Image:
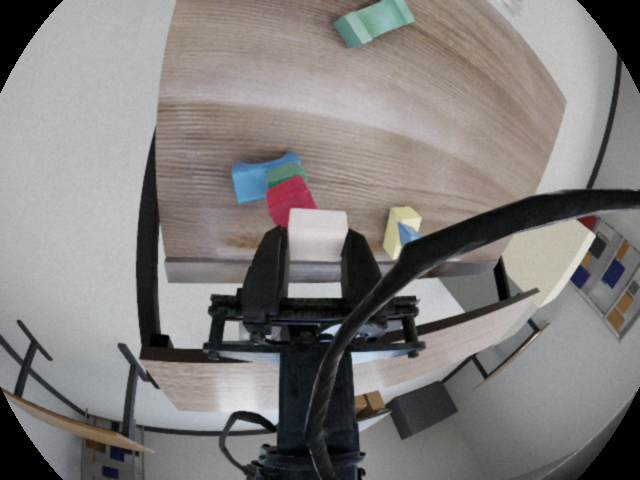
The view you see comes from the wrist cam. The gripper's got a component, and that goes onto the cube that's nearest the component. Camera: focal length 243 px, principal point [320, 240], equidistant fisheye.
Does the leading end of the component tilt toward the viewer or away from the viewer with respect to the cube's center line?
toward
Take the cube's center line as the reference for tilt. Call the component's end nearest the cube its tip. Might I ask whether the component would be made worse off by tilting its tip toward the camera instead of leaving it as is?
Yes
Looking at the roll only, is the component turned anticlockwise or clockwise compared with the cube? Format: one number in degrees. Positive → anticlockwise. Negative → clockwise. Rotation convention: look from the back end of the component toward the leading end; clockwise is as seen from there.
-23
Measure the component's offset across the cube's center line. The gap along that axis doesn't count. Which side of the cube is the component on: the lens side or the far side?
the lens side
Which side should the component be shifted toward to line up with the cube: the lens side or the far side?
the far side
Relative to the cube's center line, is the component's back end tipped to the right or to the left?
left
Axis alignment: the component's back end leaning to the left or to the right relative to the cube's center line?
left
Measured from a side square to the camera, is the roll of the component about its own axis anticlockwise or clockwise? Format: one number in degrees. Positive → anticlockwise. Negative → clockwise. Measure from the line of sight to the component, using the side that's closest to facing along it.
-4
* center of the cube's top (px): [296, 217]
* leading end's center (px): [316, 226]
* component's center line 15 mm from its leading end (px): [315, 247]
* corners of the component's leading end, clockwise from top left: [289, 207], [346, 210], [338, 242], [290, 239]
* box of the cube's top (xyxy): [266, 189, 324, 243]
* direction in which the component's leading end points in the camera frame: [0.00, -0.80, 0.60]
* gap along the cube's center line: 20.4 mm
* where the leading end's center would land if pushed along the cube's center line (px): [308, 209]
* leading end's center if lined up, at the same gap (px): [302, 234]
